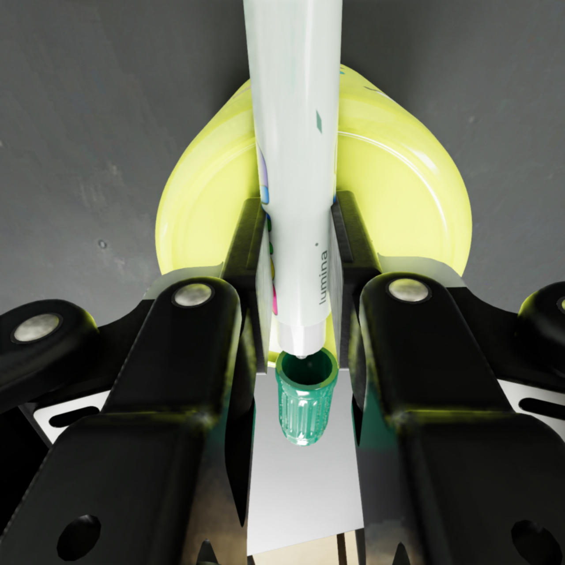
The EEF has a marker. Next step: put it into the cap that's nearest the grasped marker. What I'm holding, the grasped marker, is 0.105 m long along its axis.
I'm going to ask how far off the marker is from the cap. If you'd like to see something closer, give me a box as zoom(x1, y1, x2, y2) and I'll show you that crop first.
zoom(180, 210, 430, 460)
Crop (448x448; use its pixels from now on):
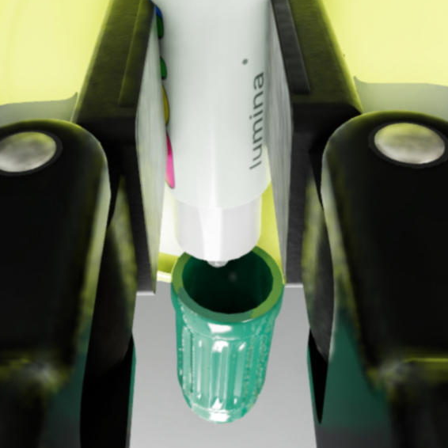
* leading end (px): (218, 263)
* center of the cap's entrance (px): (227, 277)
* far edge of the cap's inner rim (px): (229, 244)
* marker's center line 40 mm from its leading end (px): (211, 46)
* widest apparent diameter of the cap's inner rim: 91 px
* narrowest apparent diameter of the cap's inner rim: 68 px
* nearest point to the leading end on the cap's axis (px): (227, 271)
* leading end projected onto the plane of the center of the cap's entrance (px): (217, 269)

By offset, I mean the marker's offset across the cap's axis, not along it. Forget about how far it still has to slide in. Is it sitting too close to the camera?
No

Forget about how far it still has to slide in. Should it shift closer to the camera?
Yes

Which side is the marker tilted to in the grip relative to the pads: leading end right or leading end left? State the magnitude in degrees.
0°

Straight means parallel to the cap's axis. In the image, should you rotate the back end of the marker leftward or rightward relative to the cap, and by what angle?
Rightward, 3°

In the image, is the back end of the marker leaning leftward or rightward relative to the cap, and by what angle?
Leftward, 3°

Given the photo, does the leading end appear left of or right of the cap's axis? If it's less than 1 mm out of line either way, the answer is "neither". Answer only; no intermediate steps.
left
